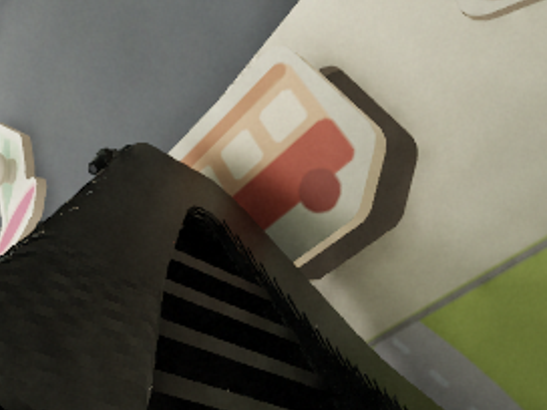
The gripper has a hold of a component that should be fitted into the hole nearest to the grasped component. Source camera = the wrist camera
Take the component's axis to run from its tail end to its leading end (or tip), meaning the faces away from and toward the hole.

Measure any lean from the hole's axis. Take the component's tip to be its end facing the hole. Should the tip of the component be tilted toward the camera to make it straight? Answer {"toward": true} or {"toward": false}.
{"toward": true}
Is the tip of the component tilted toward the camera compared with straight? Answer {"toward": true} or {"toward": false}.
{"toward": false}
